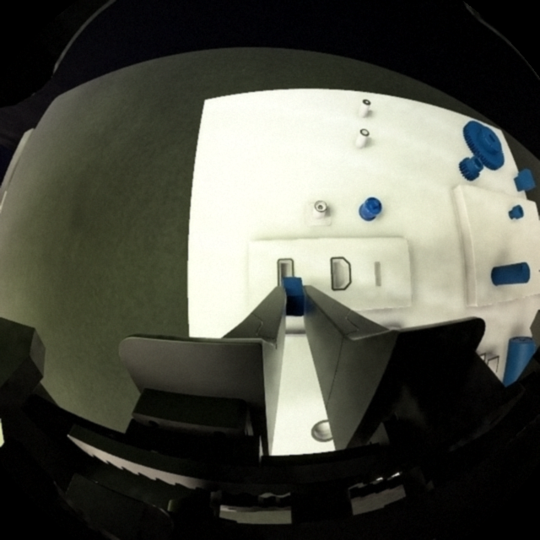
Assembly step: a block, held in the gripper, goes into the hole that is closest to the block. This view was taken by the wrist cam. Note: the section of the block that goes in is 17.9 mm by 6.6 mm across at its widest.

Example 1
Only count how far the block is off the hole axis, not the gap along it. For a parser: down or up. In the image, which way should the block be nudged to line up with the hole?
up
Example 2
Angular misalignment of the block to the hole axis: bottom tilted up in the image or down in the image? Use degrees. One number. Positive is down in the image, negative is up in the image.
-13
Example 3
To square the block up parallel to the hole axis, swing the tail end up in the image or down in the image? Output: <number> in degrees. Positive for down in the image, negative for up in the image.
-13
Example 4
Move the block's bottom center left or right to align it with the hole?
left
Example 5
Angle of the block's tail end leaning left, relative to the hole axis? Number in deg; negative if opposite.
-4
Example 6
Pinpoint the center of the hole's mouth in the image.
(285, 275)
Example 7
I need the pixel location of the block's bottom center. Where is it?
(290, 292)
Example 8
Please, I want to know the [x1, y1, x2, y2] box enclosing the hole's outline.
[279, 260, 291, 290]
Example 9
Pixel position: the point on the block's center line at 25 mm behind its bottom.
(294, 305)
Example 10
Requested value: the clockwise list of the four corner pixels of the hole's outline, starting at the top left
(279, 261), (290, 260), (291, 290), (280, 290)
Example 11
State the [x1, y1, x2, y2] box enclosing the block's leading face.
[284, 276, 296, 307]
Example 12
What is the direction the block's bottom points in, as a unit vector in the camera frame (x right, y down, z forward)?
[0.02, -0.14, 0.99]
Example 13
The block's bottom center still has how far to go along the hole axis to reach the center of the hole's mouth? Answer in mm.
Unclear from nearly end-on: probably 17 to 34 mm. A side view would settle it.
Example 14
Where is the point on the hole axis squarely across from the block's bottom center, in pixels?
(284, 273)
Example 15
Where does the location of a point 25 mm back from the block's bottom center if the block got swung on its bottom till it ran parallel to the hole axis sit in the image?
(290, 292)
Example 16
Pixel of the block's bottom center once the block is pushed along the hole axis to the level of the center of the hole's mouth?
(290, 292)
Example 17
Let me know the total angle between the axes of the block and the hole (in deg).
14°
